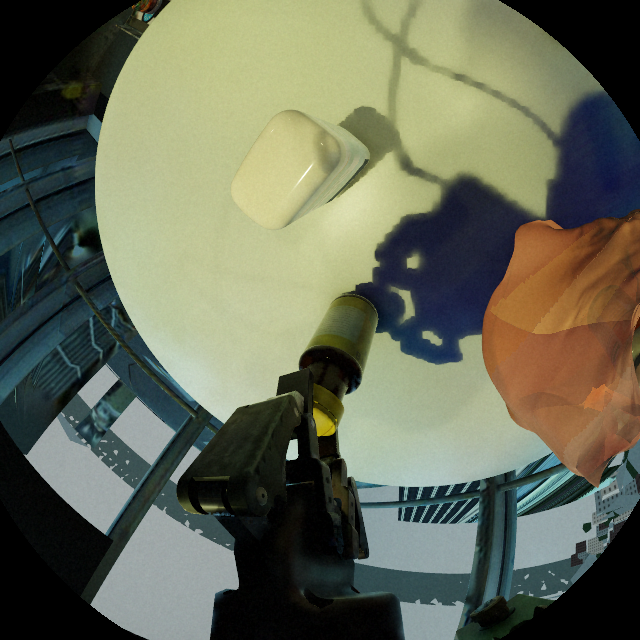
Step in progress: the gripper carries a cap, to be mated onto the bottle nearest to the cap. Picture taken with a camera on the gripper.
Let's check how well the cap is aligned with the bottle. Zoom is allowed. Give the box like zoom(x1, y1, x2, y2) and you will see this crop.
zoom(270, 370, 370, 470)
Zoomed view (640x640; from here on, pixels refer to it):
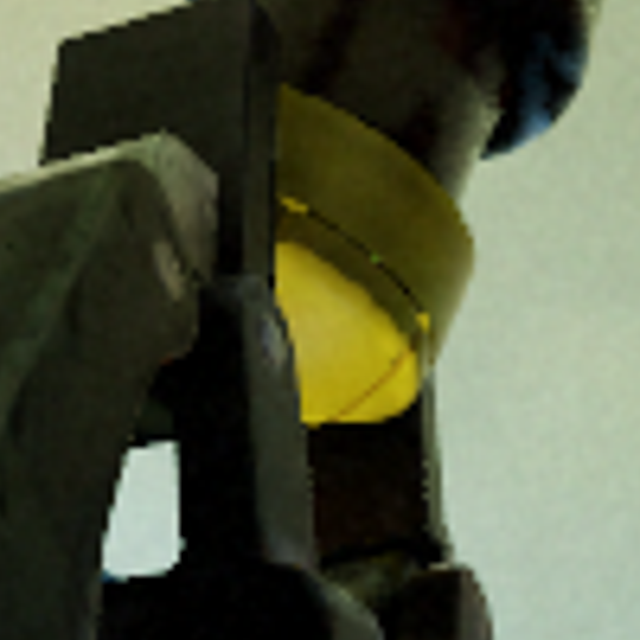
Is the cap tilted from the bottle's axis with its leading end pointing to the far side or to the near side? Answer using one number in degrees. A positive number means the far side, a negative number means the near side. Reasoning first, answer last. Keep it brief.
If it were straight, the cap would be seen about 58° from end-on
It's seen about 62° from end-on
Its rear end leans 62 - 58 = 4° to the far side, so its leading end points to the near side
So: -4
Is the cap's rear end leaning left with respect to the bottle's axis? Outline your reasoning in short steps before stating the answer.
Leading end at (300, 200)
10 mm back along its center line: (257, 274)
If it were straight, that would be at (266, 275)
The difference has a component of 8.9 px left
At about 9.94 px/mm, that's 8.9 / 9.94 = 0.9 mm
Its rear end leans asin(0.9 / 10) = 5° that way, so its leading end points right
So: Yes
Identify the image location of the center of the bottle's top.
(306, 186)
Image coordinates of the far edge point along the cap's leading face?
(268, 274)
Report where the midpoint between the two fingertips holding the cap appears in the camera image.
(255, 168)
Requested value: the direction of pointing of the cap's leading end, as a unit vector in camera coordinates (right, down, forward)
[0.42, -0.58, 0.70]
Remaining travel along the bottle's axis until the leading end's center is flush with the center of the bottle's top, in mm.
3.2 mm
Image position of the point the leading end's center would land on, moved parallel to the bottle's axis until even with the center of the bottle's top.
(310, 177)
